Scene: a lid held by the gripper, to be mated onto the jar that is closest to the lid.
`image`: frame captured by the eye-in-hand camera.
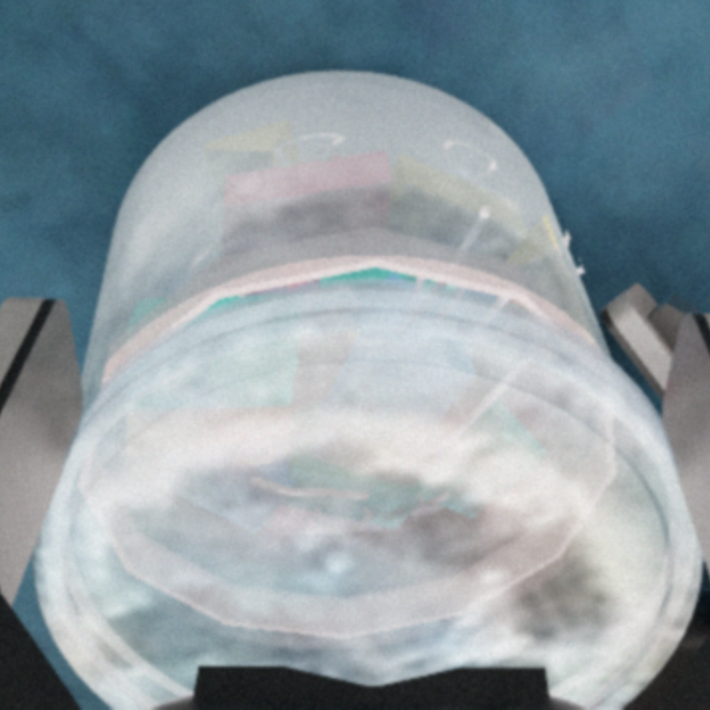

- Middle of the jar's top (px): [356, 480]
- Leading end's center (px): [373, 542]
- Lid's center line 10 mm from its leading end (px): [372, 590]
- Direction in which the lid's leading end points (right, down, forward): [-0.03, -0.56, 0.83]
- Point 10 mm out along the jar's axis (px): [360, 524]
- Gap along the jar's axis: 14.4 mm
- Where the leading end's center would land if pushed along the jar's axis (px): [367, 477]
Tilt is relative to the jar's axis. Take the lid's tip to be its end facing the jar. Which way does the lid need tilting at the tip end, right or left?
Left
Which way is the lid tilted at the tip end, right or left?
Right
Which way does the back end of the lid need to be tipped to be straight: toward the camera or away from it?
The back end needs to be tipped away from the camera.
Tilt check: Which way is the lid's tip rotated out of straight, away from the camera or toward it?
The tip is rotated 5° away from the camera.
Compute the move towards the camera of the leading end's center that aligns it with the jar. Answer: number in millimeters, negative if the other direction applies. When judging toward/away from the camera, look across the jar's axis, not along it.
-0.5
